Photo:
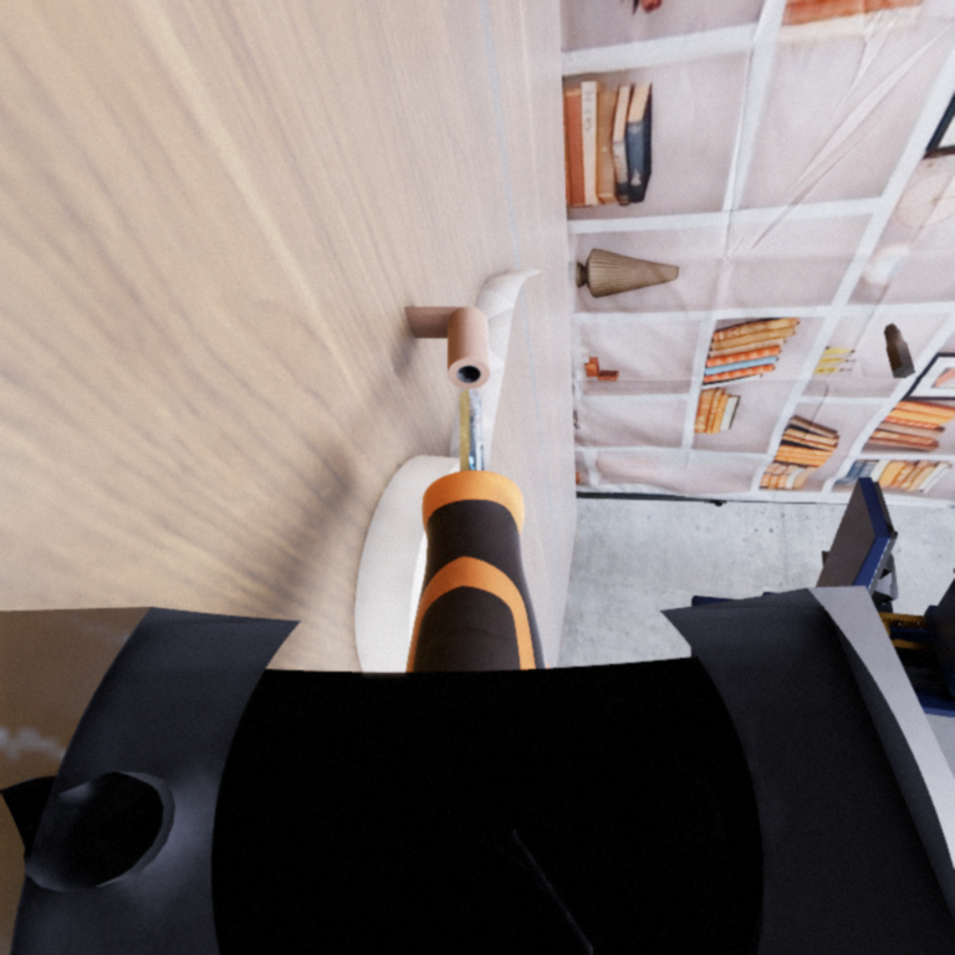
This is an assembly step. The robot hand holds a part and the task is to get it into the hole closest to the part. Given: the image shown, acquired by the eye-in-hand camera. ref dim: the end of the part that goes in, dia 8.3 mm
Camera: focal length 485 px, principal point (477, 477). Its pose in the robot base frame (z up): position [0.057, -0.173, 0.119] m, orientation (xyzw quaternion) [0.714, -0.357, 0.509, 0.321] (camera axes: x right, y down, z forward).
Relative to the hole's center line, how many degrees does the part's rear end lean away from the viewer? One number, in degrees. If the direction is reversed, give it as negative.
-5.5
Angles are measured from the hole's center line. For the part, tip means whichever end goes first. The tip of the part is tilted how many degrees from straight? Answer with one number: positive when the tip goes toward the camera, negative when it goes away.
-5.5°
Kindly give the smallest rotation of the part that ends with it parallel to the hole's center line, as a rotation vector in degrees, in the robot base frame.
[1, -1, 5]
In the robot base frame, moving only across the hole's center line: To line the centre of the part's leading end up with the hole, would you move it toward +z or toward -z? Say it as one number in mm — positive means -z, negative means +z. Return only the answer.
0.2
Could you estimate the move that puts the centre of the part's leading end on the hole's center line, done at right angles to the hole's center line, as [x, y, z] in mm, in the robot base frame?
[-0.1, 0.6, -0.2]
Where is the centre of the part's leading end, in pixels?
(470, 396)
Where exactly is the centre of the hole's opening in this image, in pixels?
(468, 374)
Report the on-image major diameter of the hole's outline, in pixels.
23
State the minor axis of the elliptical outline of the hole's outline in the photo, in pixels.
16
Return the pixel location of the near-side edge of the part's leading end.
(470, 388)
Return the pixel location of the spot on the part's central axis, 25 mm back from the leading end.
(471, 444)
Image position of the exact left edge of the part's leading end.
(459, 397)
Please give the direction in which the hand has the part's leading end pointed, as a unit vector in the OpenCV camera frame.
[-0.03, -0.78, 0.63]
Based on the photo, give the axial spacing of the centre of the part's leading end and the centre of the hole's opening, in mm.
11.5
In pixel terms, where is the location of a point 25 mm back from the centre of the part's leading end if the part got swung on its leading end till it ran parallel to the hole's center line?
(471, 448)
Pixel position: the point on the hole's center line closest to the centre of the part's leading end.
(469, 395)
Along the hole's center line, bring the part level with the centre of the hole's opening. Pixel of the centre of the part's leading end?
(469, 375)
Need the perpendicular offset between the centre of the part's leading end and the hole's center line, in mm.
0.6
